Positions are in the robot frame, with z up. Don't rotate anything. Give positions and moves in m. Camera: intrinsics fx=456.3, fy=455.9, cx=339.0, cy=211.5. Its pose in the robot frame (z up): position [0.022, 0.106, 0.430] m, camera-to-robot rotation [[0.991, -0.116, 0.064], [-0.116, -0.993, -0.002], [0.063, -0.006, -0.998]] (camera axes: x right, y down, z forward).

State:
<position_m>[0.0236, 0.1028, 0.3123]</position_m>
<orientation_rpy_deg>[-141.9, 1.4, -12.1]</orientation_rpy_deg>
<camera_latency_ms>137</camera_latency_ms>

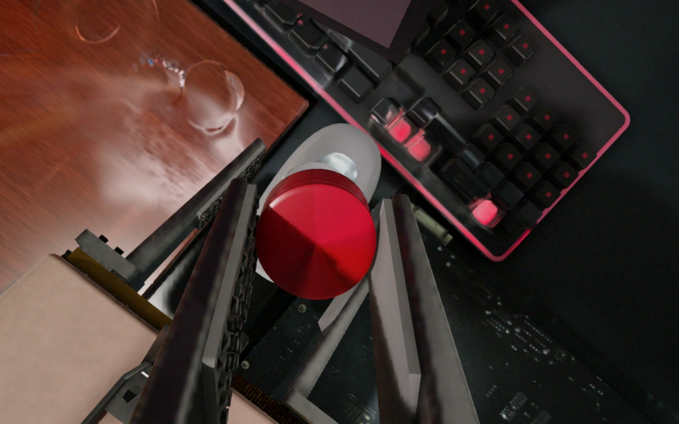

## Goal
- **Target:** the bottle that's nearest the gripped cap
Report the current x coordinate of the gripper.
0.0236 m
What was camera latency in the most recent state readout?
137 ms
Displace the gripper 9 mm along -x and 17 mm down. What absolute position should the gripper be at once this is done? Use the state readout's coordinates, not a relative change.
[0.0146, 0.1028, 0.2953]
